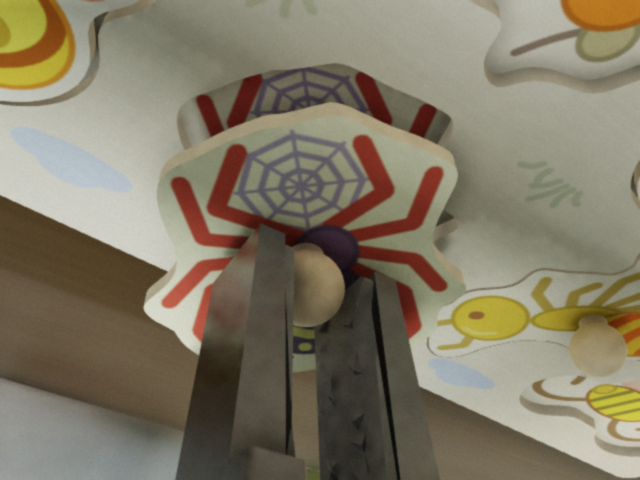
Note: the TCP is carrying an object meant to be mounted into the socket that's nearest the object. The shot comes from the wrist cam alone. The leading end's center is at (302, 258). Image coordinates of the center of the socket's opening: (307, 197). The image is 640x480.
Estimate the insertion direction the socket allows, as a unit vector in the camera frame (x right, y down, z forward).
[0.08, -0.80, 0.59]

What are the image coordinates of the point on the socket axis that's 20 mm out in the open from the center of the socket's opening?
(297, 282)

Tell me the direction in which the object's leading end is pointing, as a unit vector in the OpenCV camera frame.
[-0.03, -0.70, 0.72]

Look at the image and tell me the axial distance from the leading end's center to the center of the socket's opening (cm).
1.65 cm

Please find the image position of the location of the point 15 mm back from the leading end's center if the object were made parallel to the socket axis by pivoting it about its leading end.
(293, 332)

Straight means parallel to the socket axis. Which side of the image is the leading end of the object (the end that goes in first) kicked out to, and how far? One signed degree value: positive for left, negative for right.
6°

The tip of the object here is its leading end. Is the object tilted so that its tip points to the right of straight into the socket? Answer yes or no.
no

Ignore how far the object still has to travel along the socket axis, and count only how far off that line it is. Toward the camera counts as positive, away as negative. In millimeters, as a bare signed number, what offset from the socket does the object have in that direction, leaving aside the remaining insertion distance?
2.5

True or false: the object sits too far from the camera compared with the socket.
False

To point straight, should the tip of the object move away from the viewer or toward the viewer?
toward

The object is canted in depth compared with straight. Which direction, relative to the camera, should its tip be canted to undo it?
Toward the camera
